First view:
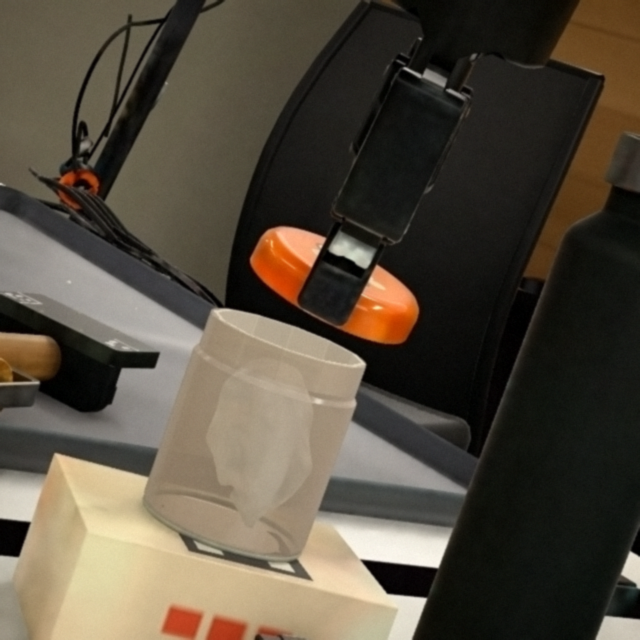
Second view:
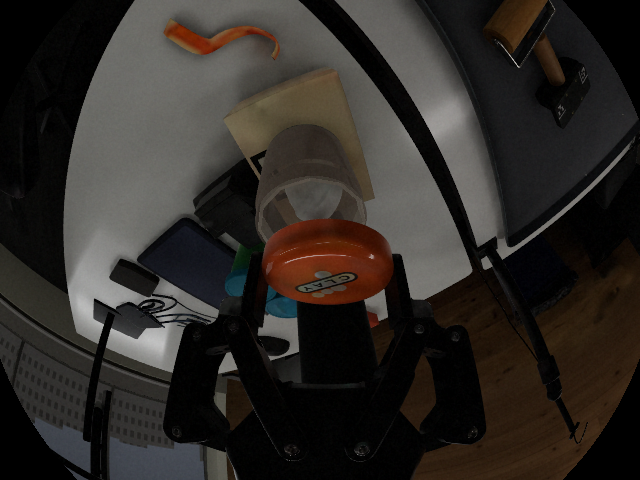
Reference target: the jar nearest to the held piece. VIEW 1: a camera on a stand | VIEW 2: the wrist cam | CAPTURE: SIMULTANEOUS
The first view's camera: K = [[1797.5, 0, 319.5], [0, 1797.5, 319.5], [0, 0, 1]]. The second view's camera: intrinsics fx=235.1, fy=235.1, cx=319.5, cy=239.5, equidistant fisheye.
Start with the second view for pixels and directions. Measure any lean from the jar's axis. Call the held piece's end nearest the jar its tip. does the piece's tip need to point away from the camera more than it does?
yes
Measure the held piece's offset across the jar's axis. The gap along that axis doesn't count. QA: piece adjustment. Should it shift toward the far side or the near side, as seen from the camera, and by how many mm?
Near side, 10 mm
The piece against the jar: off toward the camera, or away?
away
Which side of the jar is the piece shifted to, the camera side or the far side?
The far side, 10 mm.
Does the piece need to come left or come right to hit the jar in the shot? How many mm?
Left, 6 mm
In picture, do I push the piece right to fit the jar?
No
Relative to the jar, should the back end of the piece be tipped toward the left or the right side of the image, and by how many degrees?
Toward the right side, 8 degrees
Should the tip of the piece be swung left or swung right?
It should be swung left.
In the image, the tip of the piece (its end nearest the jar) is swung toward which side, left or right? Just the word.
right
